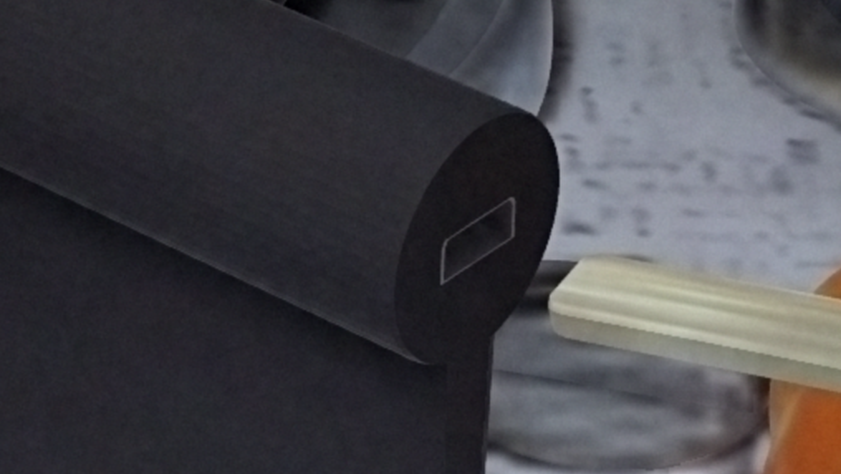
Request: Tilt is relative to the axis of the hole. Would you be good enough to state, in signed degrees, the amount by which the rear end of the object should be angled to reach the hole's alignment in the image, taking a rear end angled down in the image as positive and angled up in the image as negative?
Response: +11°

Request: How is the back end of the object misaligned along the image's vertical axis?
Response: Tilted up

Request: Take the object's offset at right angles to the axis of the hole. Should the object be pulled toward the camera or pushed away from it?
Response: pushed

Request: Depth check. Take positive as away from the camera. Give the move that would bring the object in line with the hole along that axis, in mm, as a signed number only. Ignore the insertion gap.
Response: +3.5

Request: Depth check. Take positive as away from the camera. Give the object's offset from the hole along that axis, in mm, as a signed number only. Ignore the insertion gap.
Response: -3.5

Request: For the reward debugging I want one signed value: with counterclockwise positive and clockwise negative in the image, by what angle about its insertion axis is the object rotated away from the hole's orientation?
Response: 10°

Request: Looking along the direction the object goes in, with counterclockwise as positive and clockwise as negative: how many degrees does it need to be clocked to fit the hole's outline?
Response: -10°

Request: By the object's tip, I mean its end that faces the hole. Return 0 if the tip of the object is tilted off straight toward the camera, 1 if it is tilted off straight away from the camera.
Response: 1

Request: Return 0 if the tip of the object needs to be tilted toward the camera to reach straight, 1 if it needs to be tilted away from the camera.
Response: 0

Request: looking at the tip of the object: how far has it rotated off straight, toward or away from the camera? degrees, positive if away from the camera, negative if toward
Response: +3°

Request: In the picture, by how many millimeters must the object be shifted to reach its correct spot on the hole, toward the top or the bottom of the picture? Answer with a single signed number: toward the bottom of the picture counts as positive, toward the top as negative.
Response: -0.8 mm

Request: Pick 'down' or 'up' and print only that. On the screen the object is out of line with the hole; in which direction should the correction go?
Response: up

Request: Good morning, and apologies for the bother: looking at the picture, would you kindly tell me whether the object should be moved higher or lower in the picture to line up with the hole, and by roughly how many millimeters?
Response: Higher, by 0.8 mm
